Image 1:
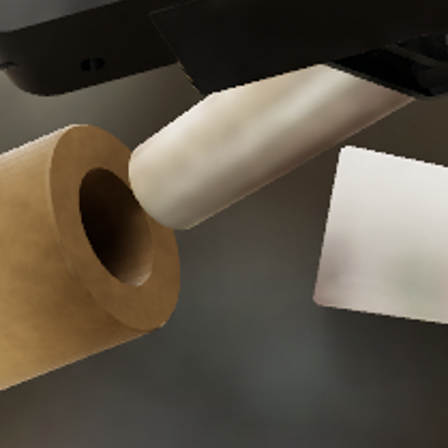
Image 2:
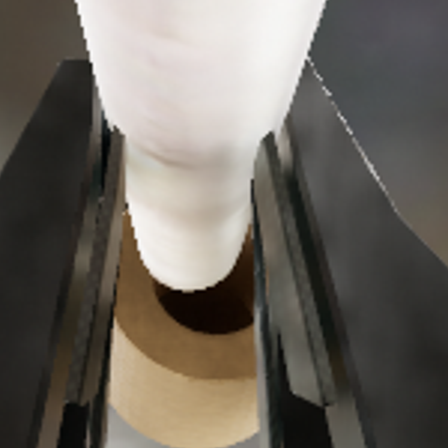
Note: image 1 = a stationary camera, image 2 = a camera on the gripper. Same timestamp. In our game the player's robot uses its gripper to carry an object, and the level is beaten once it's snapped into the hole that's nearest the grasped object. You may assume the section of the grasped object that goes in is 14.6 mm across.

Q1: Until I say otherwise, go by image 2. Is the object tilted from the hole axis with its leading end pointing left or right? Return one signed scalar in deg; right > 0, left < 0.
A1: +2
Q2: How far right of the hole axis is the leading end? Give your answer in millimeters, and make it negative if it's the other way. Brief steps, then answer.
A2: Leading end at [189, 242], hole at [215, 274]
Gap along the axis ≈ 6.6 mm
Pushed straight in, it lands at [186, 261]
Its miss has a component of 31.1 px left
Scale that way ≈ 7.49 px/mm
Offset = 31.1 / 7.49 = 4.2 mm
Answer: -4.2
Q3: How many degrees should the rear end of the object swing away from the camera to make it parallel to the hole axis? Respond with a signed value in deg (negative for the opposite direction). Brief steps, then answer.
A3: Leading end at [189, 242]
50 mm back along its center line: [194, 135]
If it were straight, that would be at [225, 53]
The difference has a component of 82.5 px towards the camera
At about 8.61 px/mm, that's 82.5 / 8.61 = 9.6 mm
Its rear end leans asin(9.6 / 50) = 11° that way, so its leading end points away from the camera
Answer: +11
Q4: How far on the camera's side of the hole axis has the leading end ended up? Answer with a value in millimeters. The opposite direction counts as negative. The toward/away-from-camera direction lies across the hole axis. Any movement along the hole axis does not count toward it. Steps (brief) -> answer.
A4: Image 2: leading end at [189, 242], hole at [215, 274]
Image 1: leading end at [161, 189], hole at [116, 226]
Let g be the gap along the axis, d the offset away from image 2's camera, and s the offset to the right in image 2
s ≈ -4.2 mm
In image 2 it looks 3.4 mm out along the axis: 0.38 g + 0.92 d + 0.02 s = 3.4
In image 1 it looks 7.4 mm out along the axis: 0.87 g + 0.37 d - 0.33 s = 7.4
Solving: g = 6.4 mm, d = 1.1 mm
Answer: -1.1
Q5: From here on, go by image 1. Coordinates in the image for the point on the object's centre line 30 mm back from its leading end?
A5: [318, 88]
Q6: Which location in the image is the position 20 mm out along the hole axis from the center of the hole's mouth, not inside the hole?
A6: [238, 177]
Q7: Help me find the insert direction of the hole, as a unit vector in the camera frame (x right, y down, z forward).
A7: [-0.87, 0.33, 0.38]
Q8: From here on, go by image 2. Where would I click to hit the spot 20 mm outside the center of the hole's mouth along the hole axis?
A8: [229, 214]
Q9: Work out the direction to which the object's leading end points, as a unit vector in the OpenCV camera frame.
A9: [-0.05, 0.23, 0.97]
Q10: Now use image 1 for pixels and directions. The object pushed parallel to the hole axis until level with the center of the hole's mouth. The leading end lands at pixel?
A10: [121, 205]
